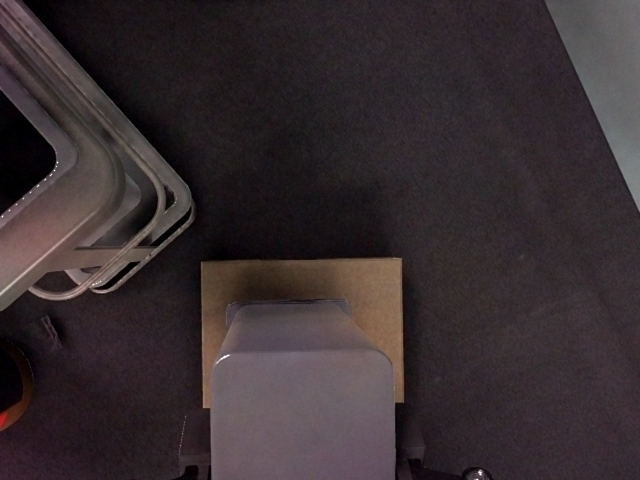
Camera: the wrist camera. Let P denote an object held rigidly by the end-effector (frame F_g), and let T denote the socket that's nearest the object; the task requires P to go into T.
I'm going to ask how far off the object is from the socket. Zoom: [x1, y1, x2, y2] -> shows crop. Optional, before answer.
[110, 150, 440, 480]
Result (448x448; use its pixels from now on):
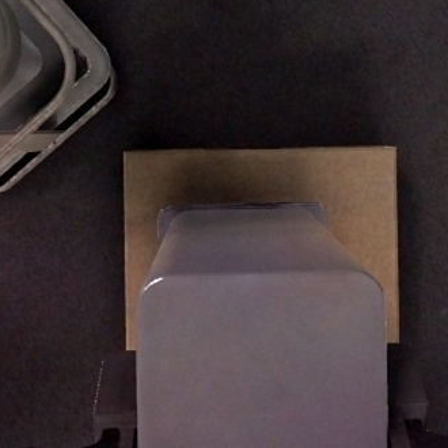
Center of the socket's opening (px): [240, 303]
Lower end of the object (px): [244, 308]
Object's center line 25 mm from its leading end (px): [247, 325]
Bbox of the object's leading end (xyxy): [158, 201, 330, 416]
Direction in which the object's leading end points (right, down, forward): [-0.07, 0.01, 1.00]
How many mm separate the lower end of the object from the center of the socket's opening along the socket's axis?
Hard to tell from nearly end-on: about 0 to 31 mm. A look from the side would settle it.
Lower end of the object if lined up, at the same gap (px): [243, 316]
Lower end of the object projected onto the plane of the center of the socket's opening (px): [242, 295]
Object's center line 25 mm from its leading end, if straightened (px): [247, 325]
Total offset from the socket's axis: 2.6 mm
